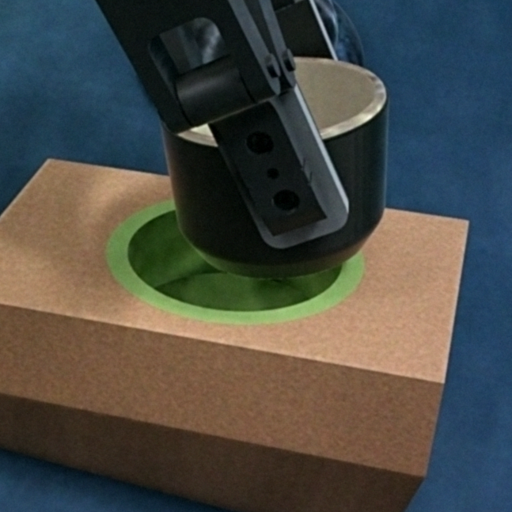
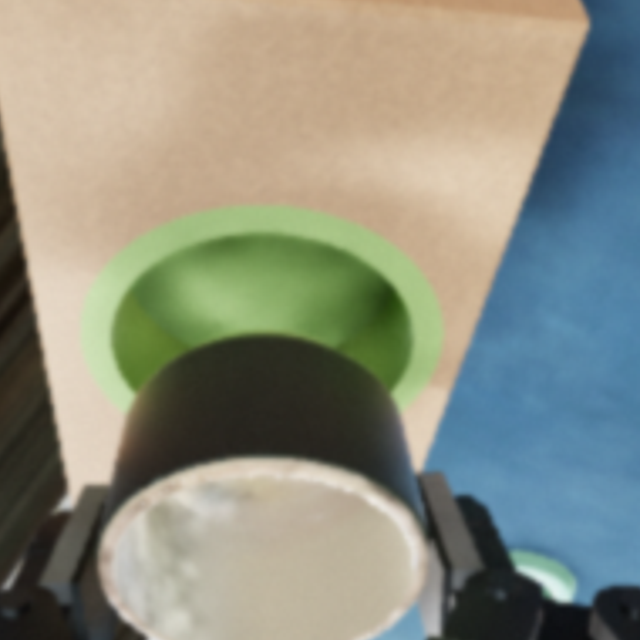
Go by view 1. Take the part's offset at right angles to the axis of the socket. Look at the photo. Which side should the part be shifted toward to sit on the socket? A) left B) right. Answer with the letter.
A
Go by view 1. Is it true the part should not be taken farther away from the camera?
No
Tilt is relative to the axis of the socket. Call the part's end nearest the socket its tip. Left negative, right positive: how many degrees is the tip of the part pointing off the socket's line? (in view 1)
8.3°
